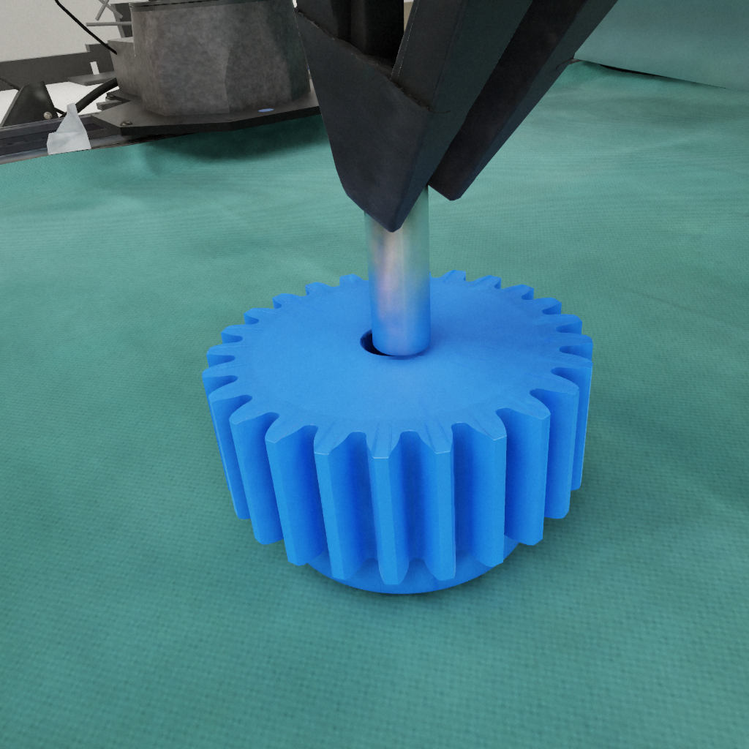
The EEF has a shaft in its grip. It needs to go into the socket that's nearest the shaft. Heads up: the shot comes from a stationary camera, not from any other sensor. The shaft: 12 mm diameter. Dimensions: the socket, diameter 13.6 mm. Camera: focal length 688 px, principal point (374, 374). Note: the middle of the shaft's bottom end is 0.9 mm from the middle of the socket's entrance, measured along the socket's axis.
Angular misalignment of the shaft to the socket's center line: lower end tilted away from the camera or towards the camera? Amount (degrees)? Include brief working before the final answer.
If it were straight, the shaft would be seen about 62° from end-on
It's seen about 61° from end-on
Its tail end leans 62 - 61 = 1° towards the camera, so its lower end points away from the camera
Final answer: 1° away

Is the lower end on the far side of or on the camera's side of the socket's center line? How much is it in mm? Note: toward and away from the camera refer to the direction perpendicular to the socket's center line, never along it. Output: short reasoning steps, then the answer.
Lower end at (401, 342), socket at (394, 339)
Gap along the axis ≈ 0.9 mm
Pushed straight in, it lands at (402, 346)
Its miss has a component of 8.2 px towards the camera
Scale that way ≈ 2.23 px/mm
Offset = 8.2 / 2.23 = 3.7 mm
Final answer: 3.7 mm to the camera's side

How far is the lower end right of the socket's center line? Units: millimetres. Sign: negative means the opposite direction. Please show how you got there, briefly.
Lower end at (401, 342), socket at (394, 339)
Gap along the axis ≈ 0.9 mm
Pushed straight in, it lands at (402, 346)
Its miss has a component of 7.0 px right
Scale that way ≈ 4.77 px/mm
Offset = 7.0 / 4.77 = 1.5 mm
Final answer: 1.5
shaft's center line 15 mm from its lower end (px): (399, 275)
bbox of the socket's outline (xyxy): [362, 325, 426, 354]
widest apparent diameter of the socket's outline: 64 px
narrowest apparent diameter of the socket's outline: 29 px
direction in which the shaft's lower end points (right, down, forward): [0.06, 0.86, 0.52]
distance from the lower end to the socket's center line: 3.9 mm
